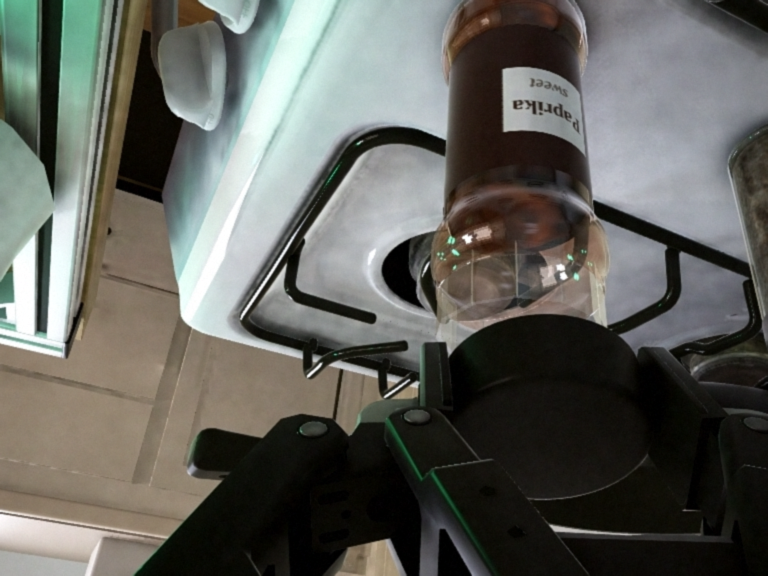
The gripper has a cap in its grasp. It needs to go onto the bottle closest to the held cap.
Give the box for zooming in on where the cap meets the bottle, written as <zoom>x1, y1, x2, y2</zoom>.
<zoom>388, 196, 768, 576</zoom>
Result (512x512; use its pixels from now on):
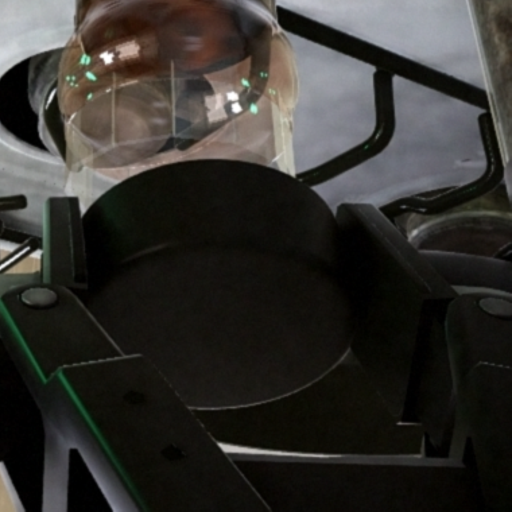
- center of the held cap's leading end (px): (202, 253)
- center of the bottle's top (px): (177, 189)
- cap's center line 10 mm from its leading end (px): (207, 294)
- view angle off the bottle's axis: 64 degrees
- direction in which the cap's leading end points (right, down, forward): [0.08, -0.66, 0.75]
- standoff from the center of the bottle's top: 1.13 cm
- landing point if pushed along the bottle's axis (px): (200, 199)
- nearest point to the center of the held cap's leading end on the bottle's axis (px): (178, 243)
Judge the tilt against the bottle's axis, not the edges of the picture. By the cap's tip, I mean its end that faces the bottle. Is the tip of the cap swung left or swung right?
It's swung left.
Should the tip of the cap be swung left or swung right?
It should be swung right.
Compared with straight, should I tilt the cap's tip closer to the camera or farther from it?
Closer to the camera.
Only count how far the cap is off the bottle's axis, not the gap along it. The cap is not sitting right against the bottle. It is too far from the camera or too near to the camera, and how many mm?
Too far from the camera, by 4.5 mm.
